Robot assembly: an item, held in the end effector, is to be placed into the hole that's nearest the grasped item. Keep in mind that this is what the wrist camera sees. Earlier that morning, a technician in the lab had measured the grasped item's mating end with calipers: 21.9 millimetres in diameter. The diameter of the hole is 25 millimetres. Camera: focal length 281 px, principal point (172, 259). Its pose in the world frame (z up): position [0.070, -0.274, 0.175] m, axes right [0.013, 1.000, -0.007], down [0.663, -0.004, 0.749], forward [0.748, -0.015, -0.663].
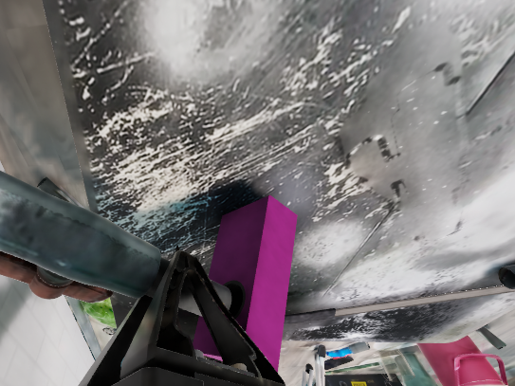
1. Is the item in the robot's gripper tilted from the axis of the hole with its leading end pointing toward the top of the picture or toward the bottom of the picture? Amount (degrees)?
1° up

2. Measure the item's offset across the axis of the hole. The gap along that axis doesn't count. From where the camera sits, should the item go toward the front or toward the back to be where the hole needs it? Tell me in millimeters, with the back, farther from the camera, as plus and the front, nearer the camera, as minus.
+2.8 mm

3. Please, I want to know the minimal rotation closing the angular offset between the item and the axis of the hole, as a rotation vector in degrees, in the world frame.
[0, 0, -1]

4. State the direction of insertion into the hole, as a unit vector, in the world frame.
[0.59, 0.80, 0.00]

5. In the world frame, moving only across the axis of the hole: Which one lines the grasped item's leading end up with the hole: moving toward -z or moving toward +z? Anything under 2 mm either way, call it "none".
-z

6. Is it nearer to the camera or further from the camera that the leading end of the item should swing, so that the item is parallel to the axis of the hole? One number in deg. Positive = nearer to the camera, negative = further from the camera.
0

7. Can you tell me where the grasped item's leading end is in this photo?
(219, 303)

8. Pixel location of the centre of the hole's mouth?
(227, 301)

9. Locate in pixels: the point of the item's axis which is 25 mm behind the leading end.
(186, 289)

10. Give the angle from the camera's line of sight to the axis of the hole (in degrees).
51

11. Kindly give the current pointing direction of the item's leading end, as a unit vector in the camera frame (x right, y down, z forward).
[0.82, 0.38, 0.43]

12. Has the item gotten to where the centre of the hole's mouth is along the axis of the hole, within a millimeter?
No

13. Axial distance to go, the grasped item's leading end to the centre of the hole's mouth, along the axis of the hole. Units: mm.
7.8 mm

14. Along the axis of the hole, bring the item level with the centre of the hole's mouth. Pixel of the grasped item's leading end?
(228, 307)
